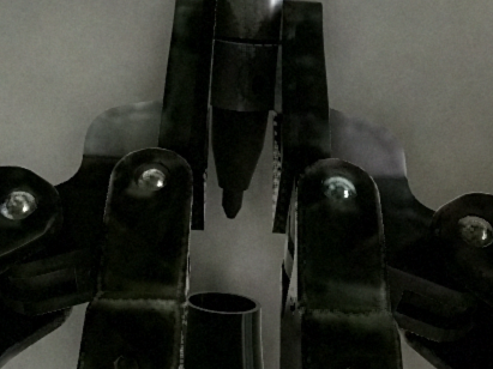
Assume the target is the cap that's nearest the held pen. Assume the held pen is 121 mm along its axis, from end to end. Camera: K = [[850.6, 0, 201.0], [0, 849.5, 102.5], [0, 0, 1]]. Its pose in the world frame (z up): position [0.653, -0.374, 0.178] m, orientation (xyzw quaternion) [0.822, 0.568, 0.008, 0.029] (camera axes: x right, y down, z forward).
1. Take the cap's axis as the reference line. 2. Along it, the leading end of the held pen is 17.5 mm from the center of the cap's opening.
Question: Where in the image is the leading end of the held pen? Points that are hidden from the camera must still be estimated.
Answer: (230, 218)
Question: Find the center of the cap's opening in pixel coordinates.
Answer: (222, 302)
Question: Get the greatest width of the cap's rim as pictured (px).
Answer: 68 px
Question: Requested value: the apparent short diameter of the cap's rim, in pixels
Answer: 19 px
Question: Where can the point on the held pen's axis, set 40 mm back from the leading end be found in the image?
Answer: (248, 16)
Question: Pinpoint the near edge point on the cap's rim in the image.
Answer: (221, 311)
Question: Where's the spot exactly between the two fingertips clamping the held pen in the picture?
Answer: (245, 34)
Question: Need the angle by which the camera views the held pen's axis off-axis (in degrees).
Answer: 69°
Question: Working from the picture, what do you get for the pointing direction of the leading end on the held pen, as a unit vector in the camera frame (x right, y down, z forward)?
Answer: [-0.08, 0.97, 0.23]
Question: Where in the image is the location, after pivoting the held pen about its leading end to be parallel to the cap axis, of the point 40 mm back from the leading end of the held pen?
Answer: (247, 15)
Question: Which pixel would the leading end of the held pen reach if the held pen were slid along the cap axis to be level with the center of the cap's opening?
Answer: (223, 306)
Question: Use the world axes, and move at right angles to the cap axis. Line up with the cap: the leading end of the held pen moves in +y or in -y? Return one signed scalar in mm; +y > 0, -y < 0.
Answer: 0
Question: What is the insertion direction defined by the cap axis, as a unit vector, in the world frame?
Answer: [0.90, -0.43, 0.02]
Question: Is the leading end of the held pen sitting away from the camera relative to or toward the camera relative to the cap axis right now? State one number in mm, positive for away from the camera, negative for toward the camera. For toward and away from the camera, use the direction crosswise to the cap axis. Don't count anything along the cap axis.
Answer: -3
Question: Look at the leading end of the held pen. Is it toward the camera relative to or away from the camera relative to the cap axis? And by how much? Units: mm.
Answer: toward, 3 mm
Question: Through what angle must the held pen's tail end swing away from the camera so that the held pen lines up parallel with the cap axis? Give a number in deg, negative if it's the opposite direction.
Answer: 11
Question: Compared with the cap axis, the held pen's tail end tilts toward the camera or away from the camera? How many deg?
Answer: toward, 11°
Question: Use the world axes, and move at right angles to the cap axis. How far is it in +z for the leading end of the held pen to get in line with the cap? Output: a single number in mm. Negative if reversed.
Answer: -3
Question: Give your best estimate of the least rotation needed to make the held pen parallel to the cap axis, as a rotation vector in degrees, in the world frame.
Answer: [-5, -10, 0]
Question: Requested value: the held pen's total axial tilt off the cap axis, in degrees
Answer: 11°
